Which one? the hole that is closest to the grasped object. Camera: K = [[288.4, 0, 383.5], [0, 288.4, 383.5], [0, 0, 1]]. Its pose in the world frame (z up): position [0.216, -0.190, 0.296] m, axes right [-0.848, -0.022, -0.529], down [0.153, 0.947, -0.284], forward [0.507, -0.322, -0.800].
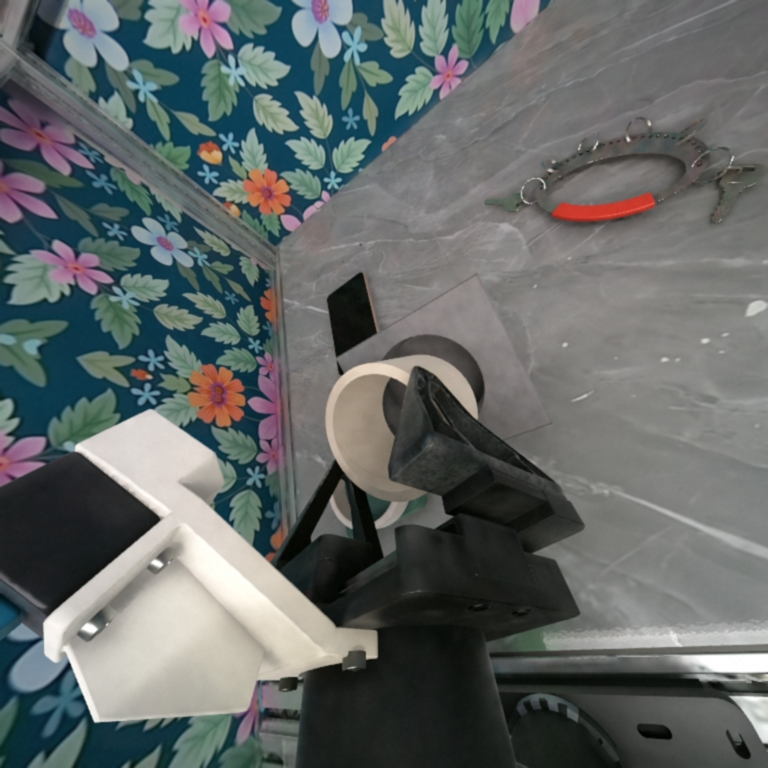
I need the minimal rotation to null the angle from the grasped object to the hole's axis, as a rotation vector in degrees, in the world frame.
[-6, -10, 5]
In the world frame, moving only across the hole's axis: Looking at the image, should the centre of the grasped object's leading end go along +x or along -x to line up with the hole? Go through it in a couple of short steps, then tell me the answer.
Move right ≈ 0.8 mm, along [-0.95, 0.15, -0.27]
Move toward the bottom of the picture ≈ -11.8 mm, along [0.27, 0.84, -0.47]
x: 0.8 × -0.95 + -11.8 × 0.27 = -3.9 mm
Answer: -x
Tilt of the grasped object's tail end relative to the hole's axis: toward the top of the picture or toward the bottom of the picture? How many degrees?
2 deg up
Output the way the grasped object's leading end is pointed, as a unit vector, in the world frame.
[-0.05, -0.43, -0.90]
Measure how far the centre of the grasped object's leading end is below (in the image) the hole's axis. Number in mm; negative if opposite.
11.8
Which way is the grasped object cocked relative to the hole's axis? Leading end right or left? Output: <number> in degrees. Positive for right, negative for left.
13
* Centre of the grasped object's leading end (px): [421, 409]
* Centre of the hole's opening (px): [426, 389]
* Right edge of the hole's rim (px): [484, 394]
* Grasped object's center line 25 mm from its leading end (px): [406, 418]
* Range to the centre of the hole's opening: 22.1 cm
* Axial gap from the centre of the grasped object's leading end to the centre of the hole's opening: 12.1 mm
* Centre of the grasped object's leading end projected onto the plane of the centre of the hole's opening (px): [425, 404]
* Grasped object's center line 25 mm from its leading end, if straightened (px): [414, 421]
